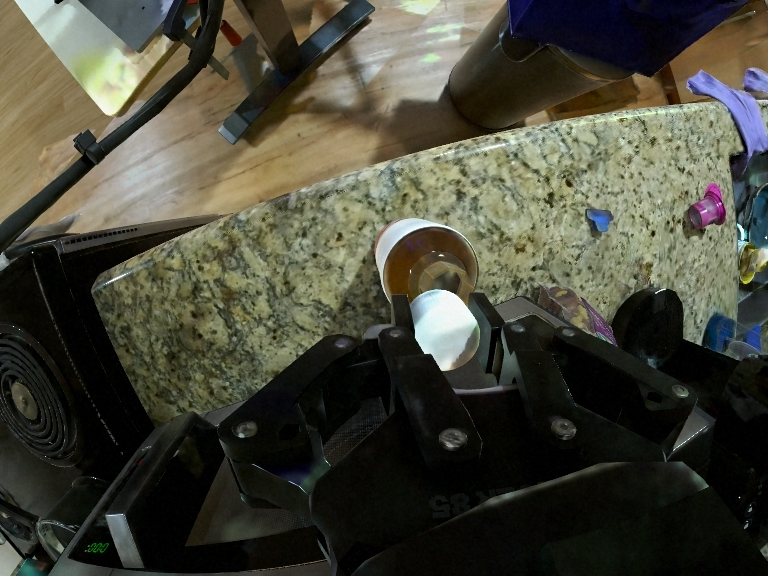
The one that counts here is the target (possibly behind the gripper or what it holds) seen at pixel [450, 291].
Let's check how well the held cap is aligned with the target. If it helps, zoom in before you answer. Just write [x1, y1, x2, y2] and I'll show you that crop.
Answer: [360, 240, 500, 380]
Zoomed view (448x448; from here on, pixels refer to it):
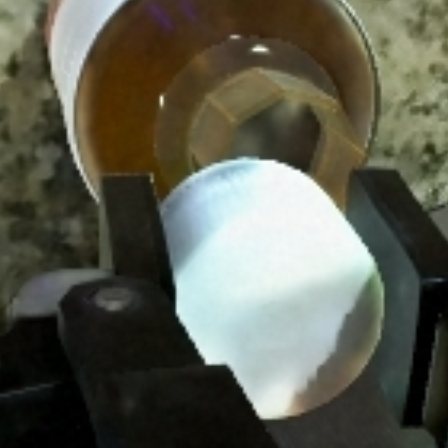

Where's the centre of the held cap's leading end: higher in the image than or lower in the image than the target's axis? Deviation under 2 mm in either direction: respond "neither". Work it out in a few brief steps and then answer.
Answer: Leading end at (244, 256), target at (290, 165)
Gap along the axis ≈ 14.2 mm
Pushed straight on, it lands at (226, 228)
Its miss has a component of 61.4 px down in the image
Scale that way ≈ 6.12 px/mm
Offset = 61.4 / 6.12 = 10.0 mm
So: lower

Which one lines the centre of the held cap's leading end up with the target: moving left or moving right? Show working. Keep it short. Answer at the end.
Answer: Leading end at (244, 256), target at (290, 165)
Gap along the axis ≈ 14.2 mm
Pushed straight on, it lands at (226, 228)
Its miss has a component of 62.0 px left
Scale that way ≈ 6.16 px/mm
Offset = 62.0 / 6.16 = 10.1 mm
So: right

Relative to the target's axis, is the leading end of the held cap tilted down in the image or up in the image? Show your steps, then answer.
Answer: Leading end at (244, 256)
20 mm back along its center line: (268, 316)
If it were straight, that would be at (275, 303)
The difference has a component of 12.6 px down in the image
At about 7.13 px/mm, that's 12.6 / 7.13 = 1.8 mm
Its rear end leans asin(1.8 / 20) = 5° that way, so its leading end points up in the image
So: up
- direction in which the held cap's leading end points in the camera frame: [-0.02, -0.31, 0.95]
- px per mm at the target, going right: 6.1
